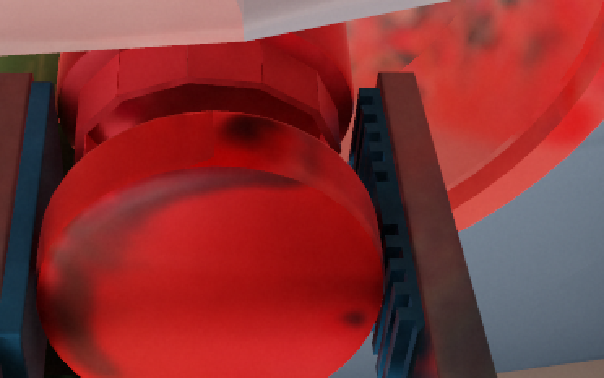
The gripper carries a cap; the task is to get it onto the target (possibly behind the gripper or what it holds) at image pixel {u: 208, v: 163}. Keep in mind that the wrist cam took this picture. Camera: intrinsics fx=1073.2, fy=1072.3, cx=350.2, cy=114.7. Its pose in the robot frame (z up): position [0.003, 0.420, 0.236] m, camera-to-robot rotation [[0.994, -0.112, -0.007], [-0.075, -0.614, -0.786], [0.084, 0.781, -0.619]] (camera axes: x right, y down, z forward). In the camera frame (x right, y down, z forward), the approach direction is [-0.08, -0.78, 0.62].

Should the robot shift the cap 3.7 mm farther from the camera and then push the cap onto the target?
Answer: No. Swing the cap's rear end 16 degrees farther from the camera, pivoting on its leading end. Then make that move, and guide it straight on.
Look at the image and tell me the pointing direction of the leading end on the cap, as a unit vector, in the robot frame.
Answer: [-0.06, -0.27, -0.96]
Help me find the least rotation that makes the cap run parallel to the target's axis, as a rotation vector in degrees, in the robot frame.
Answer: [16, -3, 0]
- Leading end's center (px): [212, 243]
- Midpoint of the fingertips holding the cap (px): [208, 127]
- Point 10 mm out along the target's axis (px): [208, 217]
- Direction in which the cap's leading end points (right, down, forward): [-0.12, -0.58, 0.81]
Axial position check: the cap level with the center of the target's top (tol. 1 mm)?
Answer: No
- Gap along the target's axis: 16.9 mm
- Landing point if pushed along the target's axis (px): [212, 148]
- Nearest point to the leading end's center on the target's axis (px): [208, 256]
